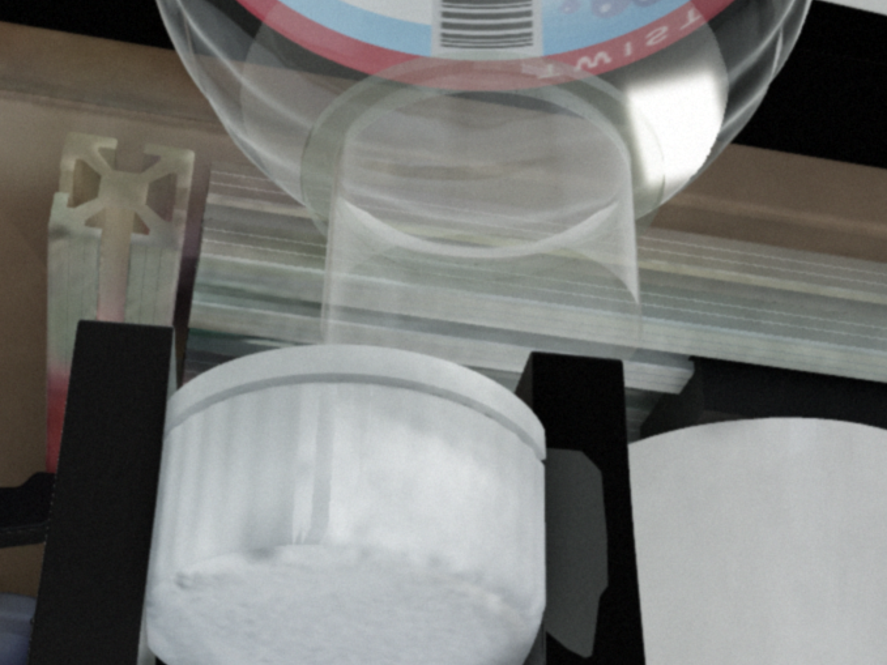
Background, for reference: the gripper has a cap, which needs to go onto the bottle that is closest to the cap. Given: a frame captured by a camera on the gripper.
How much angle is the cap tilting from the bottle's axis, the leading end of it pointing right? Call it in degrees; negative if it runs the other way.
0
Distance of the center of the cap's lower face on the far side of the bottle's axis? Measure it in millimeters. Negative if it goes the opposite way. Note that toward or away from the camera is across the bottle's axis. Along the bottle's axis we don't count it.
-0.6
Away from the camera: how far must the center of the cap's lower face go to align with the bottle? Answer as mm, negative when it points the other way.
0.6
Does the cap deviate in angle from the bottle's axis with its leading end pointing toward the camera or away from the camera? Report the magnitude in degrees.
Away, 1°
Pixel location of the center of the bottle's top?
(481, 192)
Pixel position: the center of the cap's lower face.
(352, 456)
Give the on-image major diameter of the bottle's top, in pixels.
366 px
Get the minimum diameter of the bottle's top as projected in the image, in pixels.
233 px
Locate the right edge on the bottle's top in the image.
(664, 199)
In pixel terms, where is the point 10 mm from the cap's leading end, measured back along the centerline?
(344, 582)
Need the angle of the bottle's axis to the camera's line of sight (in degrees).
51°
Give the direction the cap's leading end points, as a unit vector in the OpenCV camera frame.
[0.03, -0.82, 0.58]
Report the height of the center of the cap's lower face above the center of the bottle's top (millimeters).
25.2 mm
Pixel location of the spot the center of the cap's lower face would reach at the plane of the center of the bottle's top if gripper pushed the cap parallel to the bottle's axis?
(369, 184)
